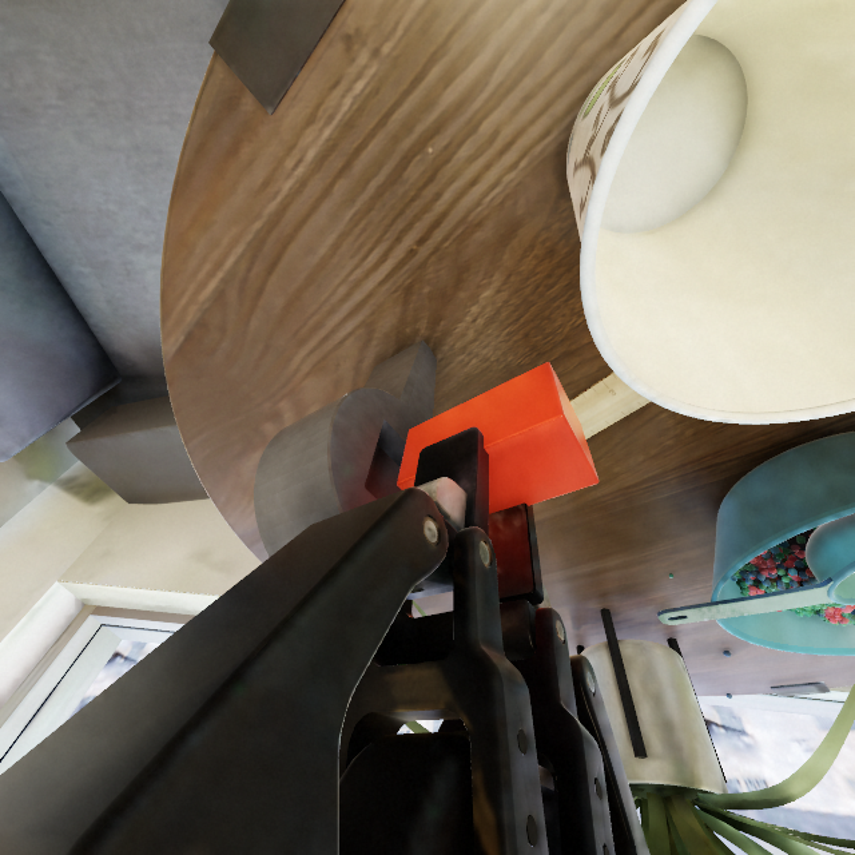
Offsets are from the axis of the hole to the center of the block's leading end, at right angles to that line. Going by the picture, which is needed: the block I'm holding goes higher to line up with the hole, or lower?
higher
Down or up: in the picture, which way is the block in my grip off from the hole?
down
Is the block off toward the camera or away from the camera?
away from the camera
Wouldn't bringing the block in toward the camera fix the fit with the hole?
Yes
